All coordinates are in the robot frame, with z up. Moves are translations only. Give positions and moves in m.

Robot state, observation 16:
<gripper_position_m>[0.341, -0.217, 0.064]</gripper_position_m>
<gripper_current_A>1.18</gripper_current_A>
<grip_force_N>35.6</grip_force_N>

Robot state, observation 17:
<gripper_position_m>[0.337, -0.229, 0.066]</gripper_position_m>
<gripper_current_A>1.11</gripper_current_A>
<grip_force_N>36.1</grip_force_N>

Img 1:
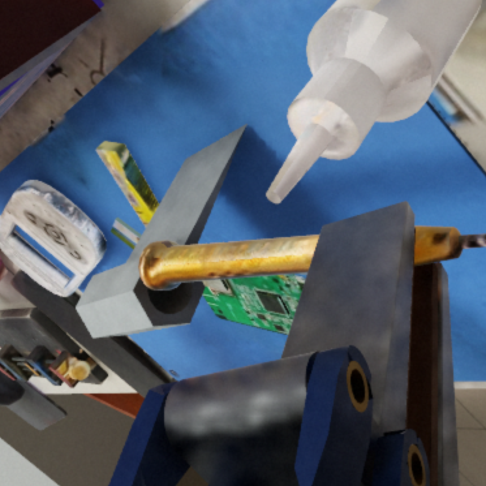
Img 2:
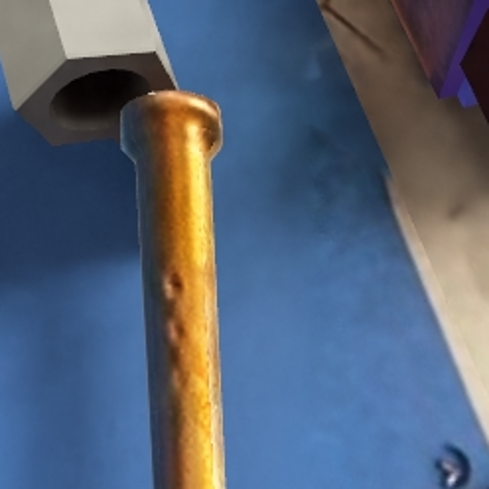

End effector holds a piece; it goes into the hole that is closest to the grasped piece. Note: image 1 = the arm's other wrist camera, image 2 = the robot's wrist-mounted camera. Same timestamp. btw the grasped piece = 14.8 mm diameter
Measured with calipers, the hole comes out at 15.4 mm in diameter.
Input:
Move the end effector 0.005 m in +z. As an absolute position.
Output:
[0.337, -0.229, 0.071]
